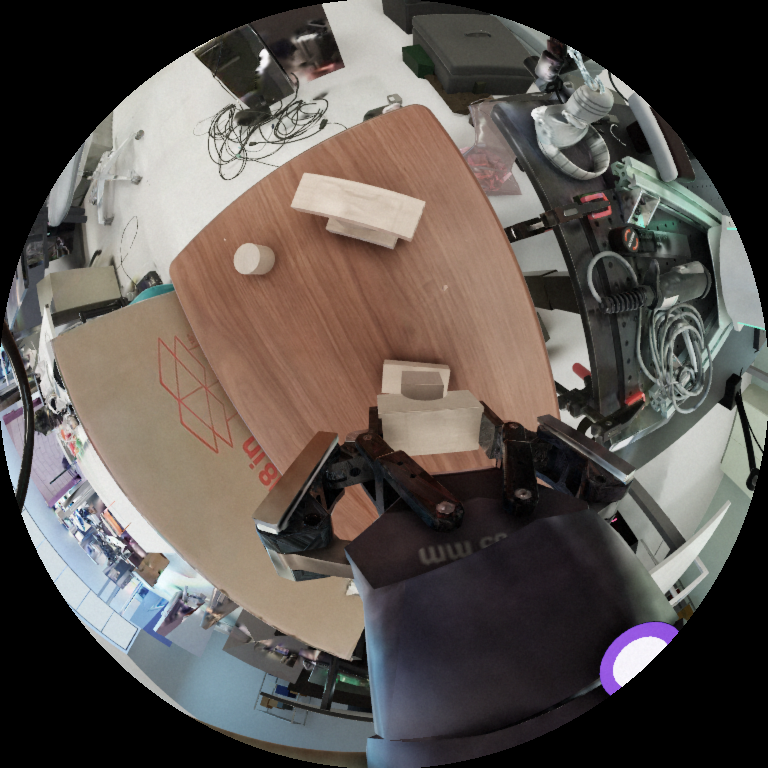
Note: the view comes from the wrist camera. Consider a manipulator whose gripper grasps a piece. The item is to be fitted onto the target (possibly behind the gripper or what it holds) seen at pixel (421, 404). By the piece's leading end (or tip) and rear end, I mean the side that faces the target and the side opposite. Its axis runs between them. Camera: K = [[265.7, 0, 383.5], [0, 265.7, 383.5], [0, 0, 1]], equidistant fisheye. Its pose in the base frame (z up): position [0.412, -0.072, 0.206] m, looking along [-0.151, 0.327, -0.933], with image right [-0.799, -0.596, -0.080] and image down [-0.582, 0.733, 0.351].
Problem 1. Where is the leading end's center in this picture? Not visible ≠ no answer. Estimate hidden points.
(423, 412)

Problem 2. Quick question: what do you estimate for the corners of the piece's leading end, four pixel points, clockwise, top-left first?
(377, 394), (468, 389), (465, 428), (379, 434)

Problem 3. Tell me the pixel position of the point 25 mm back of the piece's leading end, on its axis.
(431, 430)

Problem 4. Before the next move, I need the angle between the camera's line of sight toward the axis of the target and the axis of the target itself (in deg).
25 degrees

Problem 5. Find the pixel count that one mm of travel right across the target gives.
1.5

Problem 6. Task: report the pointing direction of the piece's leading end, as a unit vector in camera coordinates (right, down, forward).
[-0.04, -0.31, 0.95]

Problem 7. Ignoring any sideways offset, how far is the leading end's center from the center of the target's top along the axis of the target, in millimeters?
5.8 mm

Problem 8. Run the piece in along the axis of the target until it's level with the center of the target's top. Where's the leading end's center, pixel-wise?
(423, 408)

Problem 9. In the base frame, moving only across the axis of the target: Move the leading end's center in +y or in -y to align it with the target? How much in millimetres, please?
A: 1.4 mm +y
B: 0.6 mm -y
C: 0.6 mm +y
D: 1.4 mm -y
D

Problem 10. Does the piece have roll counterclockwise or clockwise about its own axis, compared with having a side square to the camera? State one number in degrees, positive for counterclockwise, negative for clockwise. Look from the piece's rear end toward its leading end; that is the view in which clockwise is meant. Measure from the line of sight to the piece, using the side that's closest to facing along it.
-22

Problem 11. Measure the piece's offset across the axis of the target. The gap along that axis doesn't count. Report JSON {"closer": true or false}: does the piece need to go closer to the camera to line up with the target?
{"closer": true}

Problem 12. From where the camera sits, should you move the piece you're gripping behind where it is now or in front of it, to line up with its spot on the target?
In front

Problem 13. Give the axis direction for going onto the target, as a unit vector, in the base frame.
[0.00, 0.00, -1.00]

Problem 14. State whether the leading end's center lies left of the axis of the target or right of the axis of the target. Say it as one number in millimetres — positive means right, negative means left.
0.9

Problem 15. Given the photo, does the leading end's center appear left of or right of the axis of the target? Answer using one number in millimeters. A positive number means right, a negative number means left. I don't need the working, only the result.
0.9

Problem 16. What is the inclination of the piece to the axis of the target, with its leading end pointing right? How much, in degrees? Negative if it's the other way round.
-7

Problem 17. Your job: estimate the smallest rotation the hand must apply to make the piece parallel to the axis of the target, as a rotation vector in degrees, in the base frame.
[-6, 4, 0]

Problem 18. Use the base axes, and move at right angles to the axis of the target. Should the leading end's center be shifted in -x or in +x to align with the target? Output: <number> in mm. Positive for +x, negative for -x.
2.8

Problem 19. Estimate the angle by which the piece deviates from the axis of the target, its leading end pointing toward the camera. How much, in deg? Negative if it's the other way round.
-1

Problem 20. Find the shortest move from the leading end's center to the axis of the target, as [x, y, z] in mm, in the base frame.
[2.8, -1.4, 0.0]
